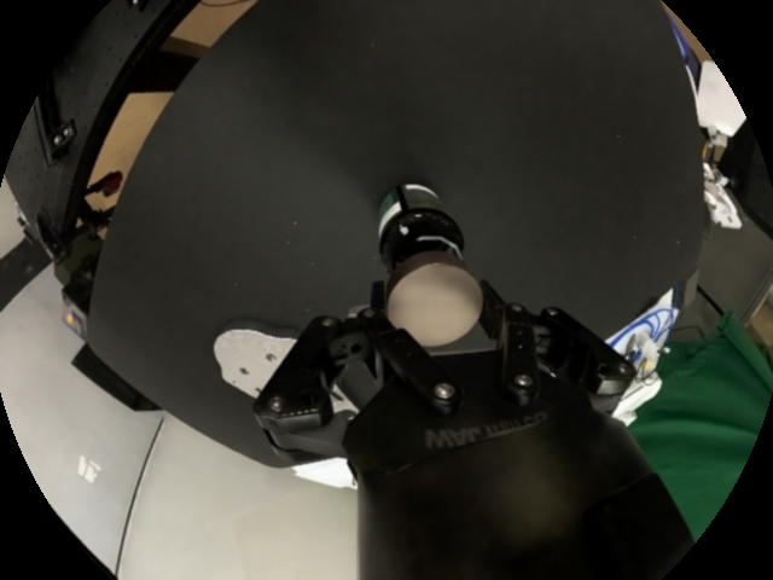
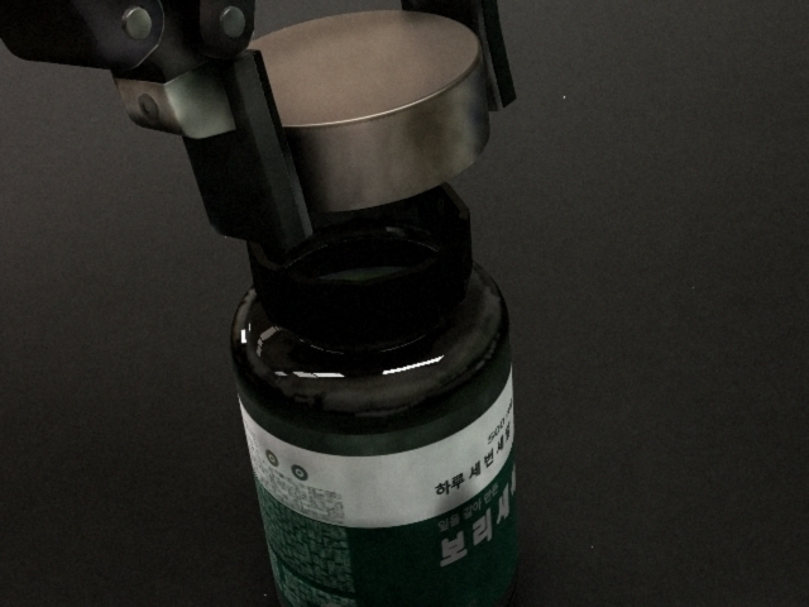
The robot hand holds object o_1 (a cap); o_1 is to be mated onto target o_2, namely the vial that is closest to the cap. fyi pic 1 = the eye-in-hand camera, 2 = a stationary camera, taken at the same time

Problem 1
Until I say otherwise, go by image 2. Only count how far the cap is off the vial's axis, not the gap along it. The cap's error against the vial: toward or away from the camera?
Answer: Toward
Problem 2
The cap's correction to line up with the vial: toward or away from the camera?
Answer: Away
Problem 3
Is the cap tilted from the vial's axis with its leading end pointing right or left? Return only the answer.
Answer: right
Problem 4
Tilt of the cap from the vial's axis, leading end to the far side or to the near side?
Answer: near side
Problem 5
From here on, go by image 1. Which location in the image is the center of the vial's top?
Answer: (428, 269)
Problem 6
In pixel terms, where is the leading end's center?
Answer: (431, 292)
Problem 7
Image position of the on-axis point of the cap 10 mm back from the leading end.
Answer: (433, 301)
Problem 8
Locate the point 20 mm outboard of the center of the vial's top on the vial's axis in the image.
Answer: (434, 286)
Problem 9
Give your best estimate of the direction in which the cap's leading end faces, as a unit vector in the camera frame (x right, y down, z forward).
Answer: [-0.03, -0.50, 0.86]
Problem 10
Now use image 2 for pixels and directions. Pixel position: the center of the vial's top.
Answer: (357, 221)
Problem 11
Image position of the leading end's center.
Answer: (357, 145)
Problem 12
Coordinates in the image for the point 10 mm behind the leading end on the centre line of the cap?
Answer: (348, 100)
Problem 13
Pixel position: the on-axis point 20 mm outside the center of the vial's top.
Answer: (347, 139)
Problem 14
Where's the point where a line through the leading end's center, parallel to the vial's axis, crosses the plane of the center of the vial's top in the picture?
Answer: (366, 230)
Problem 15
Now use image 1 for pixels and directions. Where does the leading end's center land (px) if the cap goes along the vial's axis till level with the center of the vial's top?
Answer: (425, 274)
